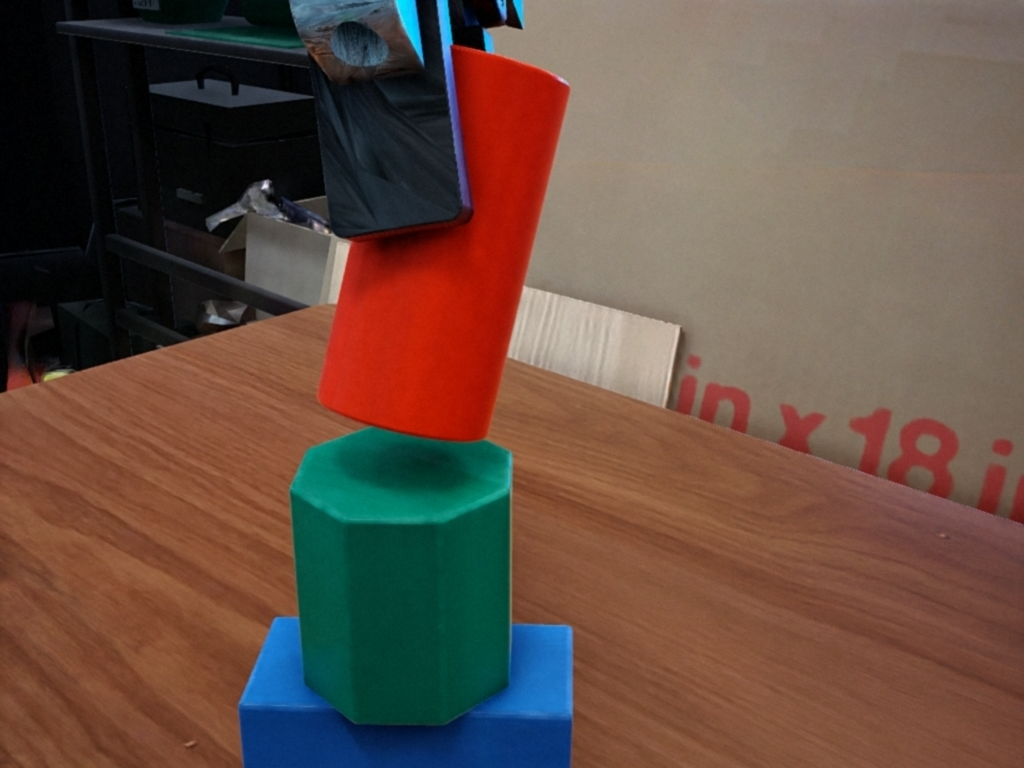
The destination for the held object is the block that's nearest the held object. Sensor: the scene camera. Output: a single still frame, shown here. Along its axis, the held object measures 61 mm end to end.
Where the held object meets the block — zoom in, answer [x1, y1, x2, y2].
[160, 10, 770, 620]
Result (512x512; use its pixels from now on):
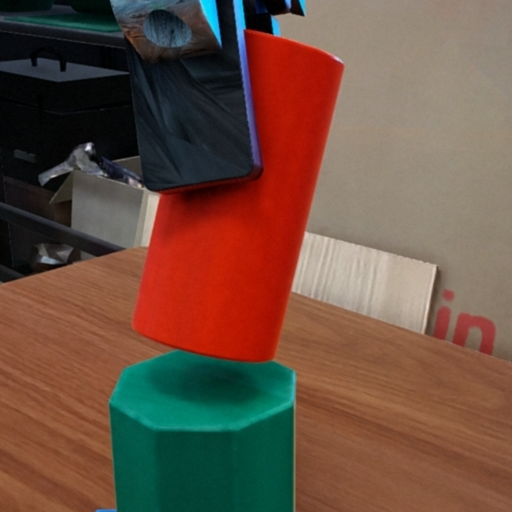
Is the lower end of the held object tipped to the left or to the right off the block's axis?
left
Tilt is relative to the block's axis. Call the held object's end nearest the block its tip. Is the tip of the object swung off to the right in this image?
No.
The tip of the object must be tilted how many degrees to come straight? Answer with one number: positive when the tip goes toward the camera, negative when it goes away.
-13°
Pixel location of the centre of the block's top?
(204, 383)
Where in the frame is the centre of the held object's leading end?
(203, 342)
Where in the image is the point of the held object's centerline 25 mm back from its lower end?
(230, 223)
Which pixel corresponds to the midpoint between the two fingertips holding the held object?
(228, 193)
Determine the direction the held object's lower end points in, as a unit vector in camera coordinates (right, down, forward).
[-0.23, 0.96, 0.12]
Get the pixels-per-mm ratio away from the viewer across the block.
2.1
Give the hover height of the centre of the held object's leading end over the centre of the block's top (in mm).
9
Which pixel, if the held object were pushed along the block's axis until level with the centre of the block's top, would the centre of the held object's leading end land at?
(204, 382)
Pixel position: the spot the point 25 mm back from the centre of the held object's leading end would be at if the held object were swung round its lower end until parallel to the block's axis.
(198, 224)
